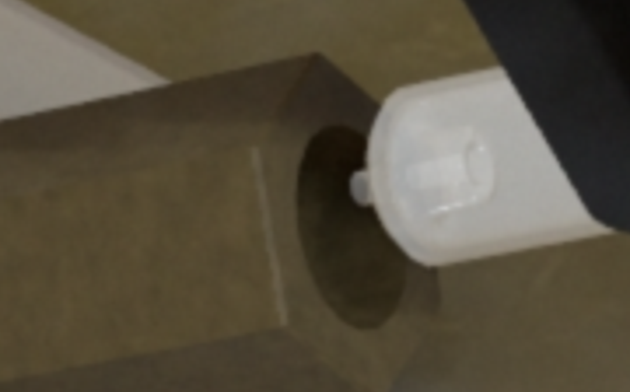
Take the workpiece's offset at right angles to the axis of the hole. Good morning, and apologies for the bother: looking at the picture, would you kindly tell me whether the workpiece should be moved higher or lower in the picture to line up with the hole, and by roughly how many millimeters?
Lower, by 2.9 mm
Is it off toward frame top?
Yes
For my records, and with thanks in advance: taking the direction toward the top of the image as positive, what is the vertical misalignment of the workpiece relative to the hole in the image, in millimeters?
+2.9 mm
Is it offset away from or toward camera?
Toward
